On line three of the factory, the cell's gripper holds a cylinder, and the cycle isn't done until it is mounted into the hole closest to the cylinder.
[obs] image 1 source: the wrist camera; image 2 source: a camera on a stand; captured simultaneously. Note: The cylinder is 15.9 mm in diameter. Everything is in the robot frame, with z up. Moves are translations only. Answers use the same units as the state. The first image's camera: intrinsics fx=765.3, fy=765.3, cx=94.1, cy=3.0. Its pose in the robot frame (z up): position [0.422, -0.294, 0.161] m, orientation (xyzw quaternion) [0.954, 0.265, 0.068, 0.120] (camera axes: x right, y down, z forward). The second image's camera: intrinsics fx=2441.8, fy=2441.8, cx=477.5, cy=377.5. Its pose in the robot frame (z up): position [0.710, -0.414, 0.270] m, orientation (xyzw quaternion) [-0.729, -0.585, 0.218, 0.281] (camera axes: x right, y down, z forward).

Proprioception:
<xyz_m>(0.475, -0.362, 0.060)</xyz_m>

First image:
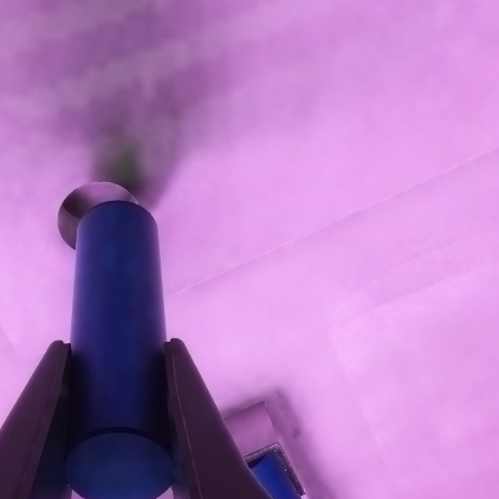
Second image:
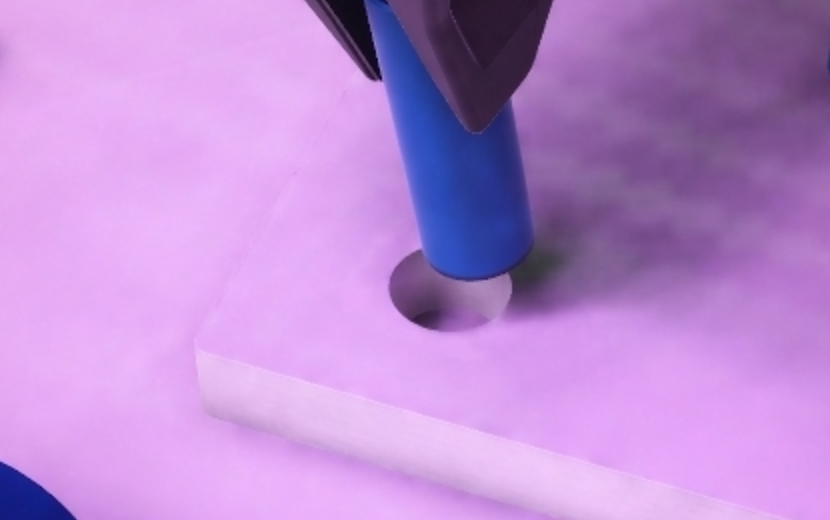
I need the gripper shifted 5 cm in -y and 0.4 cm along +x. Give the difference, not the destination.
(0.004, -0.050, 0.000)

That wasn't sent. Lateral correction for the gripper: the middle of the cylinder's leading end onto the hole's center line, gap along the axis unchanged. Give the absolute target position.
(0.474, -0.366, 0.060)
